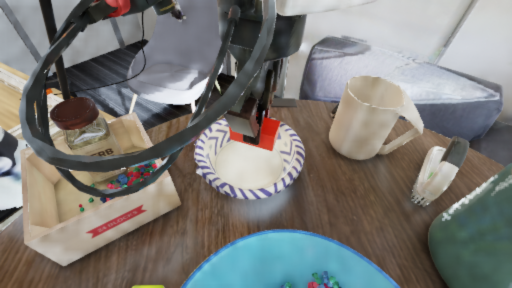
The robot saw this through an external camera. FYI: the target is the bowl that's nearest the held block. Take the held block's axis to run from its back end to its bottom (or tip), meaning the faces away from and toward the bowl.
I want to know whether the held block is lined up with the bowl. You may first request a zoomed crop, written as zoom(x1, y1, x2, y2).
zoom(150, 40, 360, 250)
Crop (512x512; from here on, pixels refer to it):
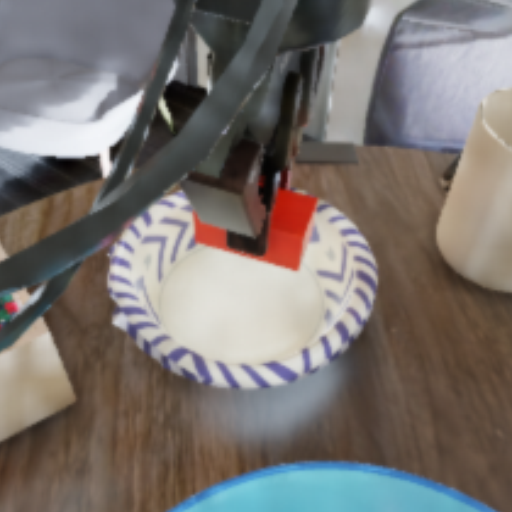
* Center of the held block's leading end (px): (253, 238)
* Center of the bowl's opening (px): (245, 263)
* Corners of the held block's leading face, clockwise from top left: (213, 206), (312, 234), (298, 272), (194, 242)
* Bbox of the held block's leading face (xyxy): [194, 206, 312, 272]
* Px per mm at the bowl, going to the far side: 1.3
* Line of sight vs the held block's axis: 41 degrees
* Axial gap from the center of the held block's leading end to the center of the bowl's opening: 10 mm
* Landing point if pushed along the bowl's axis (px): (253, 251)
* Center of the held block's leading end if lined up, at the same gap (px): (246, 250)

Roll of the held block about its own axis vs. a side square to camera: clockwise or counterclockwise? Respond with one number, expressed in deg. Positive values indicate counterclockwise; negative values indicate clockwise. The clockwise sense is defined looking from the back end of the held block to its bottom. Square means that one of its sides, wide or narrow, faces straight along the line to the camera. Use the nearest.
-16

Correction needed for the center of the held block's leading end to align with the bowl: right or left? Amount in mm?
Left, 4 mm

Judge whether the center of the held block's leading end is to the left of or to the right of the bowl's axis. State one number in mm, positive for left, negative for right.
-4

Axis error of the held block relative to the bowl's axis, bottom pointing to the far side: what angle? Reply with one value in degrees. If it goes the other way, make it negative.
4

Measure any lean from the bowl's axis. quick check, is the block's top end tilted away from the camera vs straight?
no

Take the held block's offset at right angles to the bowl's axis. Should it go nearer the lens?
Yes

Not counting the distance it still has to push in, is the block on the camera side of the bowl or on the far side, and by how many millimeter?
On the far side, 10 mm.
